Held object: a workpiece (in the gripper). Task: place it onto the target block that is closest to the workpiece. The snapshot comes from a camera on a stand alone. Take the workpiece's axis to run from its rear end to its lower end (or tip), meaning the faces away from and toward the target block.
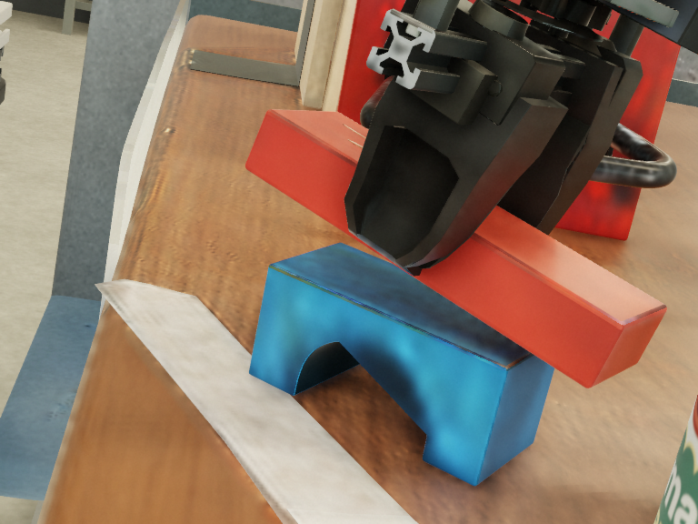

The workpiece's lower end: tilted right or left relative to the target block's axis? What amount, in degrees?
Left, 11 degrees
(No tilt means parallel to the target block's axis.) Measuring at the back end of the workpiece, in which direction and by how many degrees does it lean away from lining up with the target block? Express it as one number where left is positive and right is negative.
-11°
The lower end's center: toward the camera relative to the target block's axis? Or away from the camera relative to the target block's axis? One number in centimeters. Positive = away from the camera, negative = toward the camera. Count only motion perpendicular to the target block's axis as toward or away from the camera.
-0.40
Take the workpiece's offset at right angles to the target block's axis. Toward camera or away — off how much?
4.0 mm toward the camera.
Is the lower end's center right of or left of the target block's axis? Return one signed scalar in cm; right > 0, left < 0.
0.22
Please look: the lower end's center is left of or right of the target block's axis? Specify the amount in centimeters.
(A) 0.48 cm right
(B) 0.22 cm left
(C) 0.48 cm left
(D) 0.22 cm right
D
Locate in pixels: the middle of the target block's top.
[415, 298]
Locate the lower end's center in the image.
[434, 264]
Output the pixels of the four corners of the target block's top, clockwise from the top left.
[265, 263], [339, 240], [567, 334], [508, 369]
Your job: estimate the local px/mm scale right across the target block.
4.6
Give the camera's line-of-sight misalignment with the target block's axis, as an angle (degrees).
69 degrees
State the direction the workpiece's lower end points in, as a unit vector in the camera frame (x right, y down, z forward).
[-0.39, 0.86, 0.33]
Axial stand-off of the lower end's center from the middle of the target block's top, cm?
0.98 cm
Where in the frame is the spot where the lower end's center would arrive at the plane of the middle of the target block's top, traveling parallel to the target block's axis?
[424, 307]
